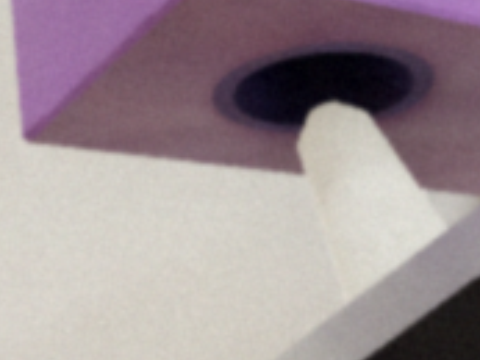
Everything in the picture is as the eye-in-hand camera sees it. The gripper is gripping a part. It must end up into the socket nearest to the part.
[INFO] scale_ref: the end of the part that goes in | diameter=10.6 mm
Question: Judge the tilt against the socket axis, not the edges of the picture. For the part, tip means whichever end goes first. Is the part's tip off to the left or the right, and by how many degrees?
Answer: The left, 18°
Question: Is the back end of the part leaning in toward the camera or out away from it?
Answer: toward
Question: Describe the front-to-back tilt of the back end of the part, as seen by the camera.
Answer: Leaning toward the camera
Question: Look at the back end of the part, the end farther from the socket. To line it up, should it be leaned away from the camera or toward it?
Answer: Away
